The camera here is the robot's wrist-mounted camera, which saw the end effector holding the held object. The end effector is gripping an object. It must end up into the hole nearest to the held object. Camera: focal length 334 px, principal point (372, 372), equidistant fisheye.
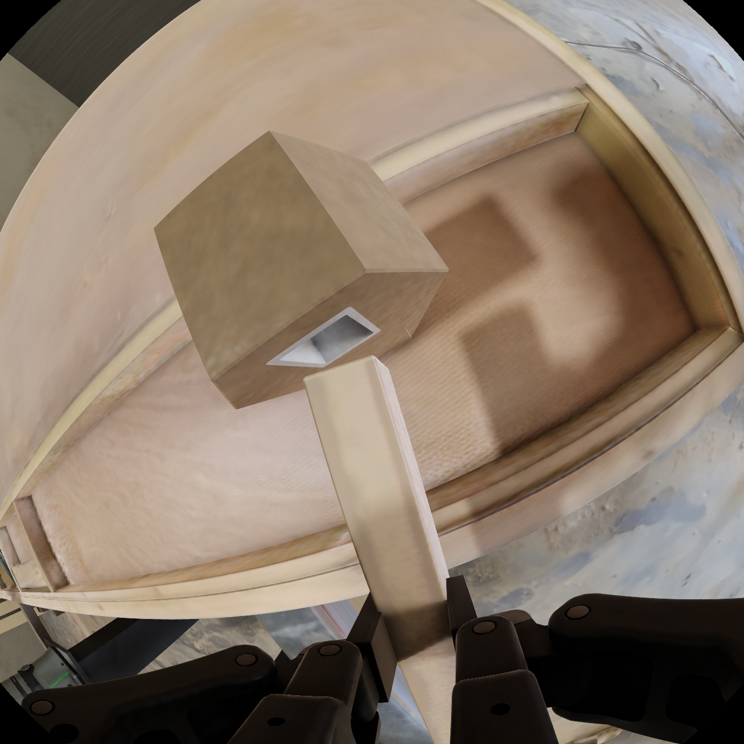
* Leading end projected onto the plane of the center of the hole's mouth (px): (333, 341)
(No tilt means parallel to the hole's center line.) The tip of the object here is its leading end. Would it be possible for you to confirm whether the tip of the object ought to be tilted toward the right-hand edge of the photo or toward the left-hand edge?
It ought to be tilted toward the left-hand edge.
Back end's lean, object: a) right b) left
b
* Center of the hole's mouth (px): (333, 344)
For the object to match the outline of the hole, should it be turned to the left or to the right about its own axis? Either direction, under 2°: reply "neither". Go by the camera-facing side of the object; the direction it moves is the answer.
Left
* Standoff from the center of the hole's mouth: 11.3 mm
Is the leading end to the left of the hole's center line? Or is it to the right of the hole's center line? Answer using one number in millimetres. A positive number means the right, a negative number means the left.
0.5
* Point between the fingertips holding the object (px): (422, 609)
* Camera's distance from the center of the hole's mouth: 10.8 cm
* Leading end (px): (351, 372)
